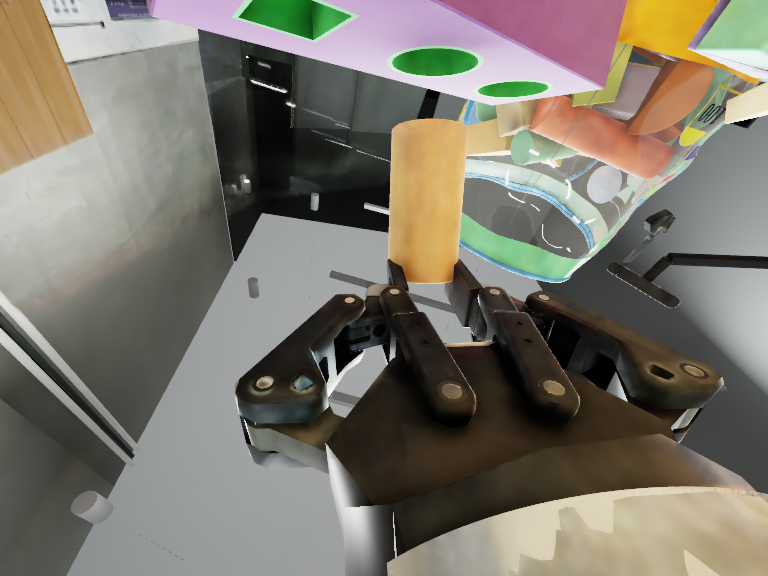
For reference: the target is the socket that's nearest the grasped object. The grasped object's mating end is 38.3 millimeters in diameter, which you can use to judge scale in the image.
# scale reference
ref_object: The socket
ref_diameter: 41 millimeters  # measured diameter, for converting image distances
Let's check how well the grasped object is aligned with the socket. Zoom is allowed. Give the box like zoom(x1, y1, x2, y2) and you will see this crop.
zoom(260, 0, 650, 390)
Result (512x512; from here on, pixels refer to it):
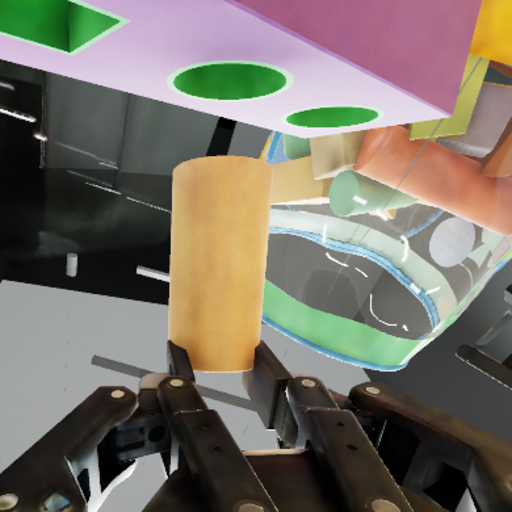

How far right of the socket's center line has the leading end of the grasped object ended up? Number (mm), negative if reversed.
0.1

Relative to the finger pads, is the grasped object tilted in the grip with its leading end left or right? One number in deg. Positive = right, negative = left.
1

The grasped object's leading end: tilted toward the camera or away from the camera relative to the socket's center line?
Away
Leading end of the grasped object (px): [222, 170]
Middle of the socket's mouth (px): [229, 84]
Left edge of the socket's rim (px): [173, 84]
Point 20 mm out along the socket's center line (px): [224, 146]
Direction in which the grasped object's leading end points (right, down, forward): [0.02, -0.97, -0.23]

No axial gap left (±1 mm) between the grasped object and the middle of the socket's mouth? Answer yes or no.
No
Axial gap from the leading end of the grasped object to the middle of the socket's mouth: 28.7 mm
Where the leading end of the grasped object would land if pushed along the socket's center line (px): [229, 80]
